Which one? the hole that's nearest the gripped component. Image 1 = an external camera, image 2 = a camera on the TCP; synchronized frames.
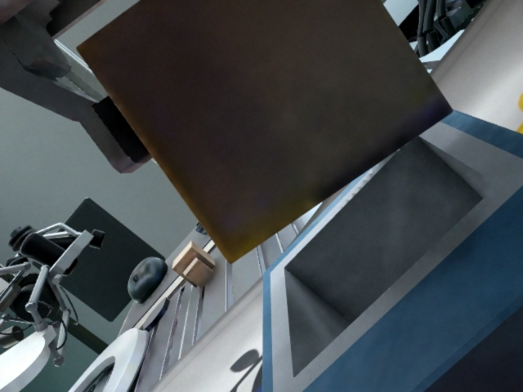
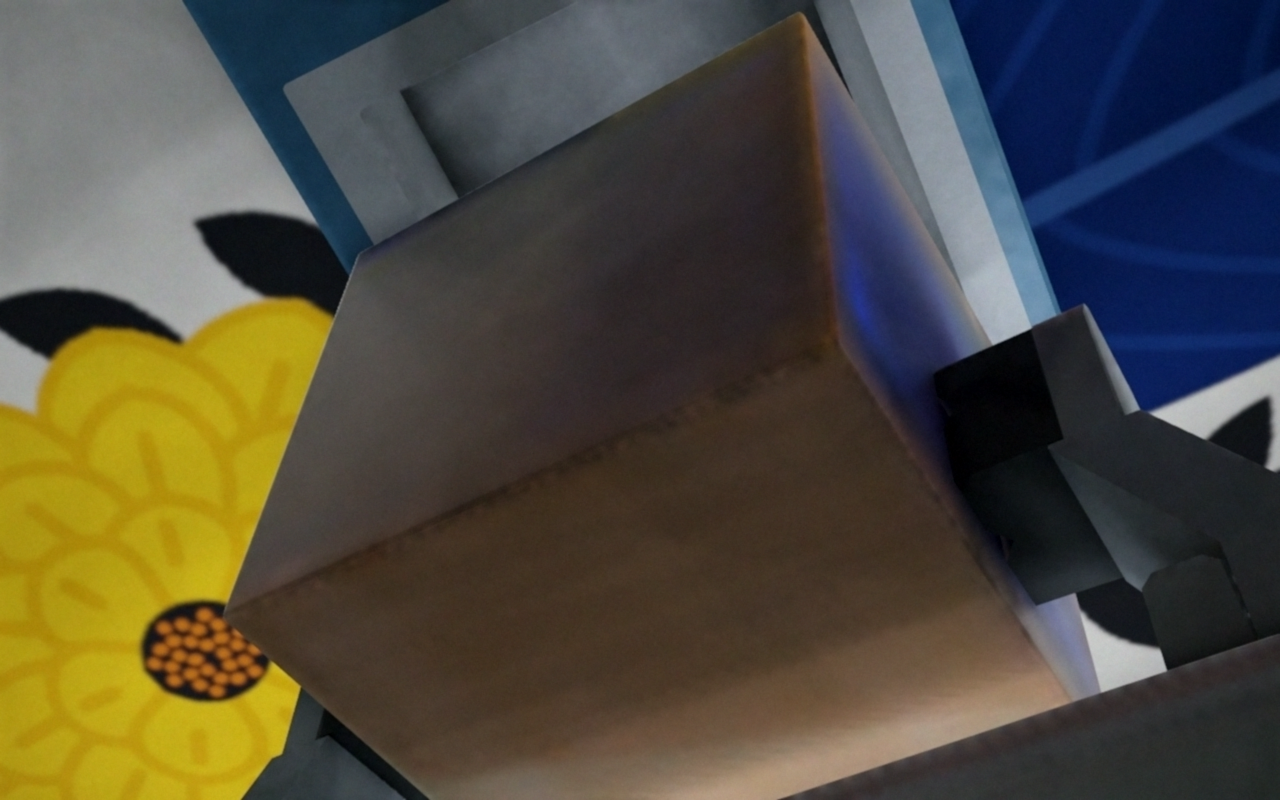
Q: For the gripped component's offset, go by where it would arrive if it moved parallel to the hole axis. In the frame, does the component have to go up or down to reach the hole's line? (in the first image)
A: It has to go down in the frame.

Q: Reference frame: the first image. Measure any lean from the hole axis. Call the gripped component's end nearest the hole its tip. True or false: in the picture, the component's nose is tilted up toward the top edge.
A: False

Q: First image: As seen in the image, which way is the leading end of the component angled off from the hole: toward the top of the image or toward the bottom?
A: bottom

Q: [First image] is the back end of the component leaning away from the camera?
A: yes

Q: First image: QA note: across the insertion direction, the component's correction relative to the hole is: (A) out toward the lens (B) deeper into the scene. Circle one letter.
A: A
